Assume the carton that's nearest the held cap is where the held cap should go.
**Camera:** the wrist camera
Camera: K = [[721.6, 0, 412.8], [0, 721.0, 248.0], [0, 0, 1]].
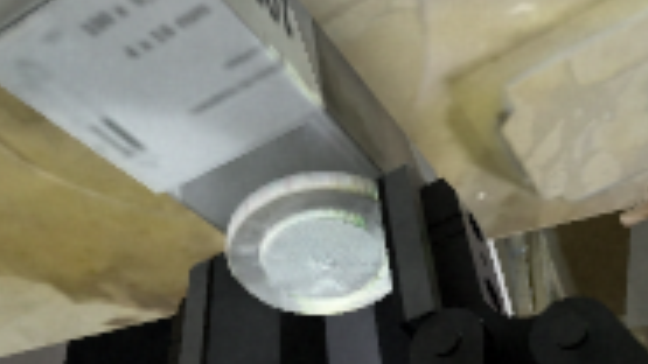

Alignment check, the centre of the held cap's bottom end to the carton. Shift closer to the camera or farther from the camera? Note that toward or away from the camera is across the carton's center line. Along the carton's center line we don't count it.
farther
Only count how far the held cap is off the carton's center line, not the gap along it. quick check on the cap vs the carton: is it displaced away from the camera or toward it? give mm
toward the camera, 4 mm
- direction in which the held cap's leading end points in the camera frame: [-0.12, -0.73, 0.67]
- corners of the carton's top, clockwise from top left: (155,187), (317,97), (461,257), (329,315)
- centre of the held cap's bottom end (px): (322,239)
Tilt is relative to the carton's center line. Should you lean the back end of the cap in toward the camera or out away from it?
away
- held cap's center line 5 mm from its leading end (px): (323,257)
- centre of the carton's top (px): (324,225)
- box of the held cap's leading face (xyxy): [227, 168, 414, 298]
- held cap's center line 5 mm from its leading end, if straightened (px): (324,258)
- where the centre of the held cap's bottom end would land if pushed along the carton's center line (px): (320,214)
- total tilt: 5.0 degrees
